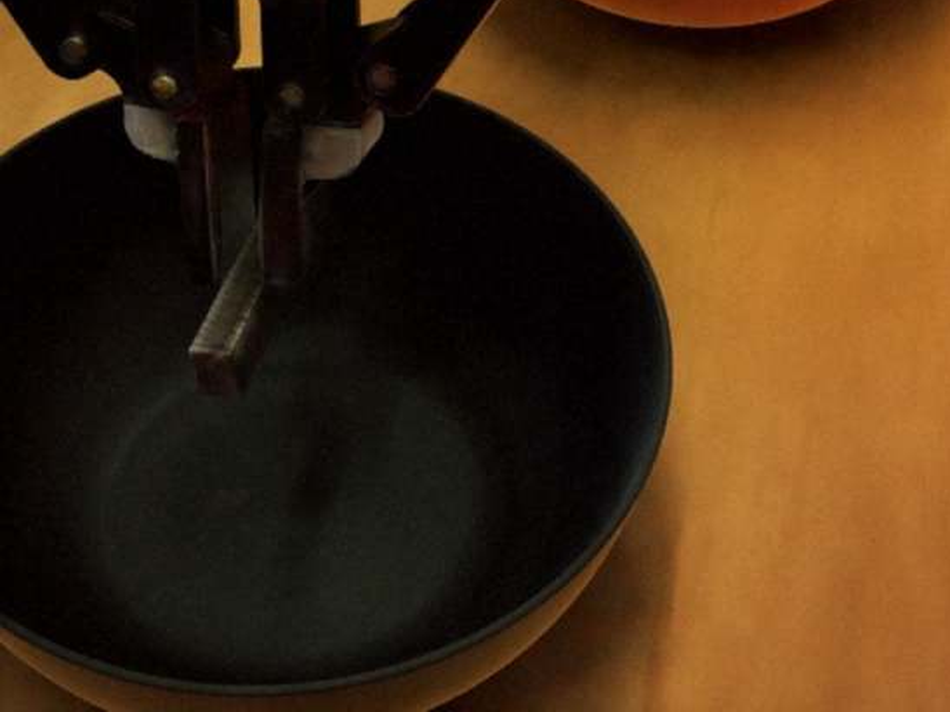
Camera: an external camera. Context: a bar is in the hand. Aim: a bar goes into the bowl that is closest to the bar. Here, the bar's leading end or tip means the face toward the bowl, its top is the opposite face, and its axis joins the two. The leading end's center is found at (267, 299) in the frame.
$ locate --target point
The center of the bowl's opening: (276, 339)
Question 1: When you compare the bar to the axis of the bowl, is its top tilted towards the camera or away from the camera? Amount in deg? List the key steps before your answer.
If it were straight, the bar would be seen about 40° from end-on
It's seen about 47° from end-on
Its top leans 47 - 40 = 7° away from the camera, so its leading end points towards the camera
Answer: Away, 7 degrees
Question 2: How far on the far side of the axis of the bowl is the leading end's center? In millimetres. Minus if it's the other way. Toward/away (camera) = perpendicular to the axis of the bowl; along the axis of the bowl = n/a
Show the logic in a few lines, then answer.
Leading end at (267, 299), bowl at (276, 339)
Gap along the axis ≈ 12.9 mm
Pushed straight in, it lands at (271, 337)
Its miss has a component of 2.0 px away from the camera
Scale that way ≈ 3.63 px/mm
Offset = 2.0 / 3.63 = 0.6 mm
Answer: 0.6
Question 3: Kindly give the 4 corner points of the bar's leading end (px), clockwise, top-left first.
(289, 208), (328, 212), (242, 400), (199, 394)
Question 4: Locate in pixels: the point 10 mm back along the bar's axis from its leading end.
(259, 264)
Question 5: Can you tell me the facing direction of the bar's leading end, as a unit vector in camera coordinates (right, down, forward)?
[0.05, 0.72, 0.69]
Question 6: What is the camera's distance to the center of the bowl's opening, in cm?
42.1 cm
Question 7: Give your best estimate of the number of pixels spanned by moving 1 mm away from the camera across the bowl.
3.6
